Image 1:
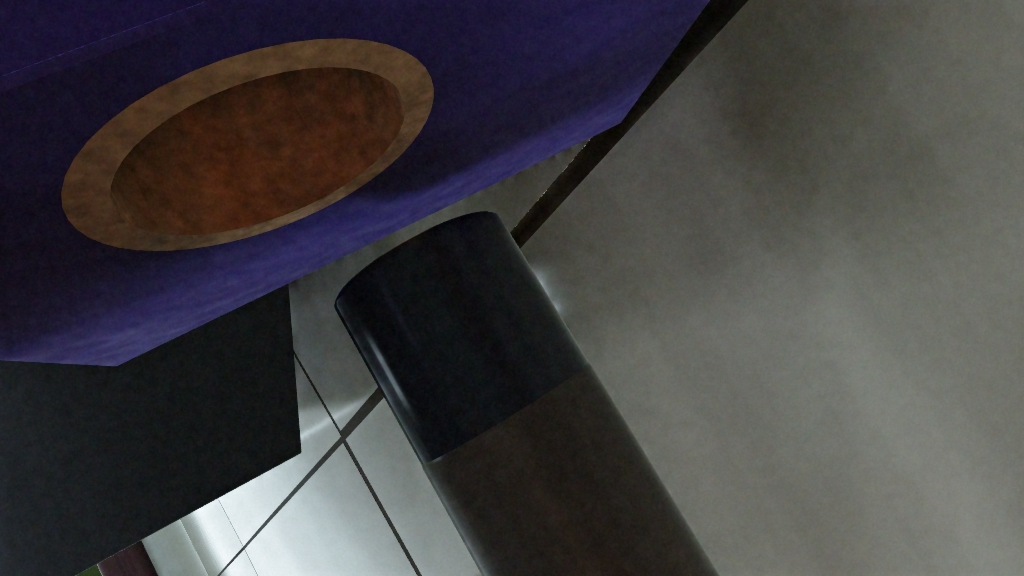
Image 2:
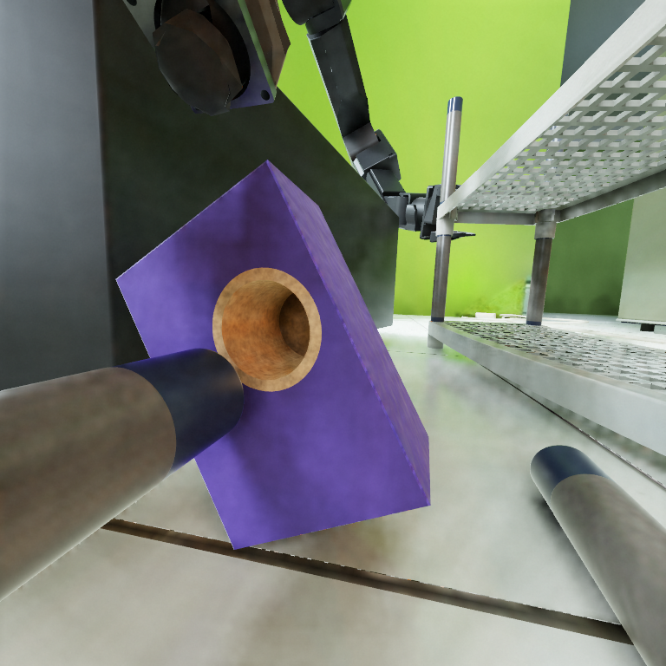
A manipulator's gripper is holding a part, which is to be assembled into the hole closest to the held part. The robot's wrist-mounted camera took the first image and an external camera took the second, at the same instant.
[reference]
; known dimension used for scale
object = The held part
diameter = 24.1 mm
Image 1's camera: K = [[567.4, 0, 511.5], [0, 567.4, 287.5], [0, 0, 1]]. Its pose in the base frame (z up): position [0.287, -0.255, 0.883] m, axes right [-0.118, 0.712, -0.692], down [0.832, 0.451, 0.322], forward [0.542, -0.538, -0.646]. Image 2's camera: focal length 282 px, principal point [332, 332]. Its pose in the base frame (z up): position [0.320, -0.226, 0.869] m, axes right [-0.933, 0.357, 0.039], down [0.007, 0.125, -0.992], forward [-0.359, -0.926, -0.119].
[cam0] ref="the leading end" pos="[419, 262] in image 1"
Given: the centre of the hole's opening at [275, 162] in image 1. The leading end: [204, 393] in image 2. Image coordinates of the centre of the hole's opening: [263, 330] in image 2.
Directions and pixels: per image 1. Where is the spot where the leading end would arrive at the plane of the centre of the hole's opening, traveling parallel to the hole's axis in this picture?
[375, 180]
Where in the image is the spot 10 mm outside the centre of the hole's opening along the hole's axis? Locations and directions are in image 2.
[241, 334]
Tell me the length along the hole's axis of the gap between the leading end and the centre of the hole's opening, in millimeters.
12.3 mm
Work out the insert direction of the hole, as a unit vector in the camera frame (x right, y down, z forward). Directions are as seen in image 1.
[-0.48, -0.87, 0.08]
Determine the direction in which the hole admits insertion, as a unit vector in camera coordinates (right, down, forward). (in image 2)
[0.31, -0.10, 0.95]
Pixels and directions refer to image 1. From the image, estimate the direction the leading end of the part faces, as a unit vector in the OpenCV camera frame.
[-0.51, -0.85, 0.12]
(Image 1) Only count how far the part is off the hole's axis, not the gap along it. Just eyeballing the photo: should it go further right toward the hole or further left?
It should go further left.
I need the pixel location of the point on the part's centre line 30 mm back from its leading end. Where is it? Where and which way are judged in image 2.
[74, 452]
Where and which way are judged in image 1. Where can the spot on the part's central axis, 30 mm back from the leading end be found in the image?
[539, 467]
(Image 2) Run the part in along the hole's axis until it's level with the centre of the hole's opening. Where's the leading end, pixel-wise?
[234, 380]
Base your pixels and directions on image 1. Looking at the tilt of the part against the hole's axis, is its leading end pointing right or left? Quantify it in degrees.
Left, 1.8°
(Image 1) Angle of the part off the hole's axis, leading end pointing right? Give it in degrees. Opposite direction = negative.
-1.8
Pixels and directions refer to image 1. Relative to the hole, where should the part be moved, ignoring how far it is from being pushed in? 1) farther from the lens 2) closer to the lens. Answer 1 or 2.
2
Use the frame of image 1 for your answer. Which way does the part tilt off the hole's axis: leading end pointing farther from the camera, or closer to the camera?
Farther
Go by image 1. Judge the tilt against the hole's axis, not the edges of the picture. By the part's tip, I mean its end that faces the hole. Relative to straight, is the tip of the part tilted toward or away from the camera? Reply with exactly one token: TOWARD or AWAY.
AWAY
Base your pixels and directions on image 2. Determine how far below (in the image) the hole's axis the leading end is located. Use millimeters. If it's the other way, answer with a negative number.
11.6
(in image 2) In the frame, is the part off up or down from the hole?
down
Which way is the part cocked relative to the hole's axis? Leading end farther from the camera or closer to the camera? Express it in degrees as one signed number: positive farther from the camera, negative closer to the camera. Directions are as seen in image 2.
3.1
